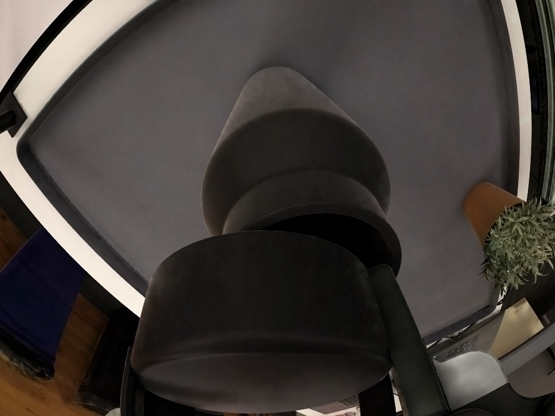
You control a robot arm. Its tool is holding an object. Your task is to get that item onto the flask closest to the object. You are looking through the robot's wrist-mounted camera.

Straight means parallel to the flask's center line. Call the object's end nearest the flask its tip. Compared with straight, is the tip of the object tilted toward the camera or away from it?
The tip is tilted 5° toward the camera.
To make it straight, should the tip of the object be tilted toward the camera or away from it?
The tip should be tilted 5° away from the camera.
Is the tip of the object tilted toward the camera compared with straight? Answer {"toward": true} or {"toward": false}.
{"toward": true}
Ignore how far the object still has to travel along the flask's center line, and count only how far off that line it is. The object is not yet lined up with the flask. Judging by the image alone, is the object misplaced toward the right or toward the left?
Toward the left
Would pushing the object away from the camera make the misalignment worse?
Yes
